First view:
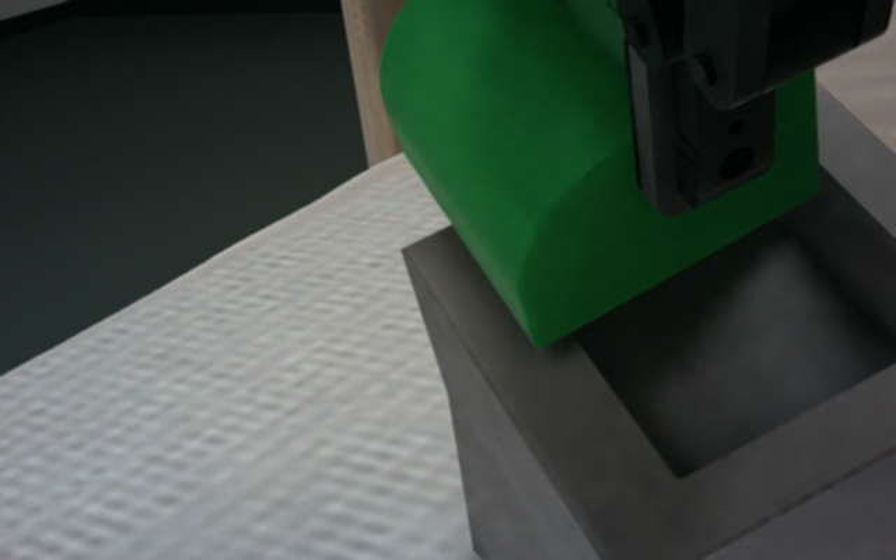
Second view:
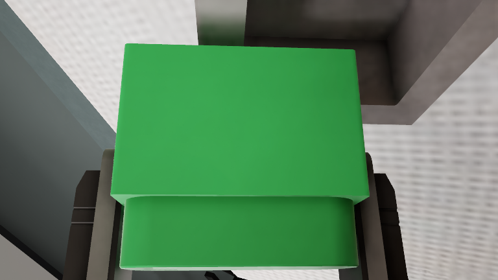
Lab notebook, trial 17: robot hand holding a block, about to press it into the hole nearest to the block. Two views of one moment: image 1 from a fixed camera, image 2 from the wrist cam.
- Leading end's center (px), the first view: x=599, y=168
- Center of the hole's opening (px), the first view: x=731, y=283
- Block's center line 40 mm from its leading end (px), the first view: x=565, y=24
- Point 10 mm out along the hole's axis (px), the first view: x=729, y=250
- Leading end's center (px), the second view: x=237, y=94
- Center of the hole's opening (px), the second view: x=338, y=59
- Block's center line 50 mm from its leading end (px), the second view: x=237, y=248
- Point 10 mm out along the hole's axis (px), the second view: x=341, y=85
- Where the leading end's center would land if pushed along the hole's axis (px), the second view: x=237, y=71
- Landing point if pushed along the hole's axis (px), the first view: x=603, y=199
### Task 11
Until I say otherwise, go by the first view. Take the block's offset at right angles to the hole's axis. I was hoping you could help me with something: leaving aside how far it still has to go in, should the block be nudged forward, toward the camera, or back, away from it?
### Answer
forward
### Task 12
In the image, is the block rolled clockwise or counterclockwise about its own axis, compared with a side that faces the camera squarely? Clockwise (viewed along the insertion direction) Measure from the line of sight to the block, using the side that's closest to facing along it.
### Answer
Counterclockwise
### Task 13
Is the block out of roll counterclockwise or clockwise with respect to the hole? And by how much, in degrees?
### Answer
0°
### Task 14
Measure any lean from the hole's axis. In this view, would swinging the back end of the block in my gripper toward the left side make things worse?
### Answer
Yes
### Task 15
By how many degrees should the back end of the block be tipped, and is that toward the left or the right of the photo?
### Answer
3°, toward the right.
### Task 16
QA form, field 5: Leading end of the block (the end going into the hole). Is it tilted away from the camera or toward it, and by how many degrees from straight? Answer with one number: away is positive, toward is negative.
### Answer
2°
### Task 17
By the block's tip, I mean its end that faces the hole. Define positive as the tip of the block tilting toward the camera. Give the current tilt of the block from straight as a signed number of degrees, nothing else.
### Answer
-2
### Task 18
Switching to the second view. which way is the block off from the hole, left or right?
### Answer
left
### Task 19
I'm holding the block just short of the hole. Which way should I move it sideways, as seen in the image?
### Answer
Right.
